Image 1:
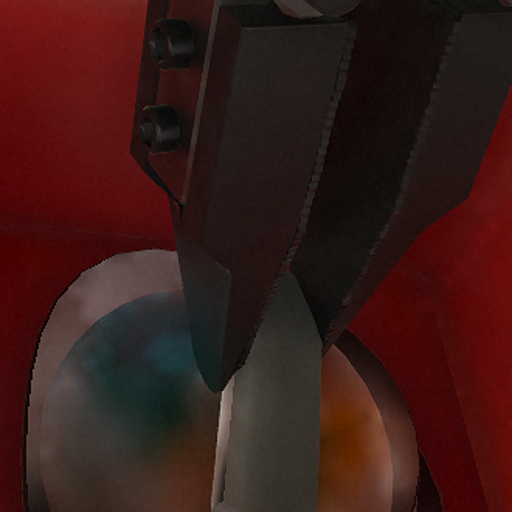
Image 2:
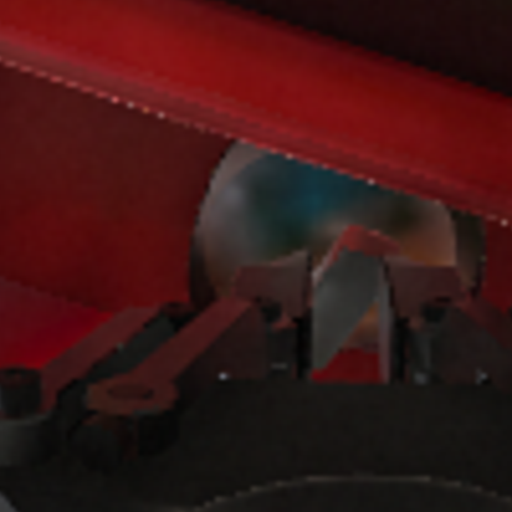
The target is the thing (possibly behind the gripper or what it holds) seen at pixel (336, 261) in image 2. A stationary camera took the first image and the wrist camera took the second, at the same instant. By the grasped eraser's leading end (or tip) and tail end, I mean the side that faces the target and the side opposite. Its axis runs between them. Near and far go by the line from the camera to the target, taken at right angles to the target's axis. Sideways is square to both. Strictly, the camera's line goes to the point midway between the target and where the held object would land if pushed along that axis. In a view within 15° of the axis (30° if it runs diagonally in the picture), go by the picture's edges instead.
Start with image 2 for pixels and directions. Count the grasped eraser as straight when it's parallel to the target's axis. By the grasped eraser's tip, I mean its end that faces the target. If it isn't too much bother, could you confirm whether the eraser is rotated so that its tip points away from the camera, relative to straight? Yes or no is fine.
No
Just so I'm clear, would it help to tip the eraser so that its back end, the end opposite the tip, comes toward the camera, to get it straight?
Yes
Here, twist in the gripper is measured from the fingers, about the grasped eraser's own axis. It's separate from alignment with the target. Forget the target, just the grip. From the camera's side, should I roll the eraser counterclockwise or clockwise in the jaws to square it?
counterclockwise
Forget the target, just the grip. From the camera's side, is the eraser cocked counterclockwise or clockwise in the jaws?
clockwise
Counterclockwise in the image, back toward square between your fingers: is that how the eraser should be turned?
Yes
